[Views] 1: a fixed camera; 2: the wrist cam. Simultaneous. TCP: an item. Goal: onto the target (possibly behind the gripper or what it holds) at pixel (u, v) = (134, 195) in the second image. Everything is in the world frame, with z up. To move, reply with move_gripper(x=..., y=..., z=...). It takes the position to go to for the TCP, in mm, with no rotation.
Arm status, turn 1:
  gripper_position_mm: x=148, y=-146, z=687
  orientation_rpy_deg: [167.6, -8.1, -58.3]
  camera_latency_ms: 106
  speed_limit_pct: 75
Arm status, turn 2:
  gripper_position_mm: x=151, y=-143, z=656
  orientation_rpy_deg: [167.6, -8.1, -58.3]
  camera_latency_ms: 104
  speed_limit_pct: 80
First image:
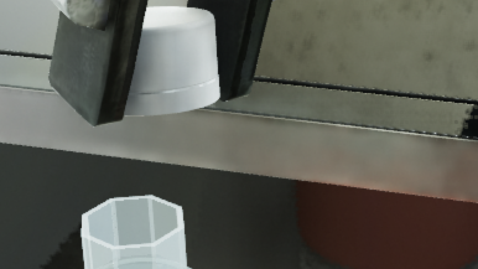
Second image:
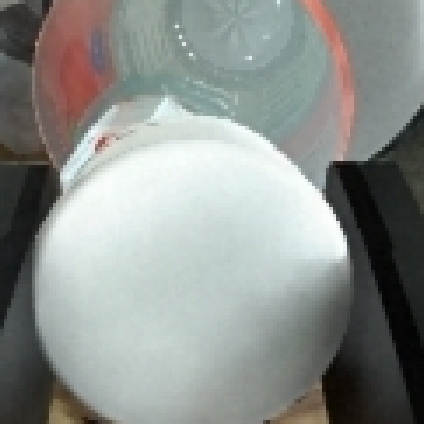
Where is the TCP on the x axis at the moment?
151
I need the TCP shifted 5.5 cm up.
move_gripper(x=151, y=-143, z=711)
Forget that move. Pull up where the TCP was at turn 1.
x=148, y=-146, z=687
